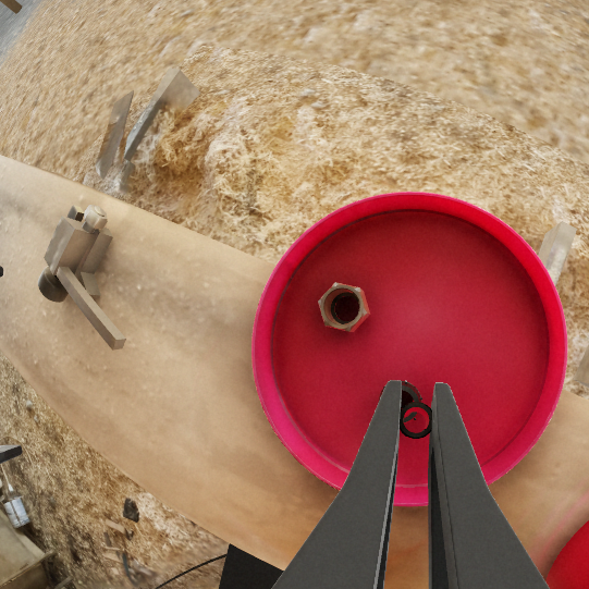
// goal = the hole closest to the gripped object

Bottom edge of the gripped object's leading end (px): [414, 439]
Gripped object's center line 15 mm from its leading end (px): [416, 420]
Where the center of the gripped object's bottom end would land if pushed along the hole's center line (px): [414, 408]
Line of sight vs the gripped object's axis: 3.1°
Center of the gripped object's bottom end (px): [414, 422]
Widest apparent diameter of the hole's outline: 29 px
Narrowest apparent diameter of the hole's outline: 28 px
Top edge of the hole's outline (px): [399, 389]
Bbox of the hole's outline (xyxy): [385, 390, 414, 418]
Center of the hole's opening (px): [399, 404]
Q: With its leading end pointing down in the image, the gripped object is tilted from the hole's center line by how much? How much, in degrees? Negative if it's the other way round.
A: +16.6
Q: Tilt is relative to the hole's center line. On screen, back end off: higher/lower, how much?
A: Higher, 16.6°
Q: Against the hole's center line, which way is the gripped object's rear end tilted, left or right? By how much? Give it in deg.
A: Right, 1.3°
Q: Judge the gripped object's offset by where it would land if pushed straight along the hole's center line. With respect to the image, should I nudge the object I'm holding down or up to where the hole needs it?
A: up
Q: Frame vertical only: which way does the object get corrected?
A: Toward the top
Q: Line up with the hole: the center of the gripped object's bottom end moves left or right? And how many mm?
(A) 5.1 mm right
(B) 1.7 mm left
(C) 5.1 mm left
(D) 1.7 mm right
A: C
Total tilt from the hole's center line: 16.7°
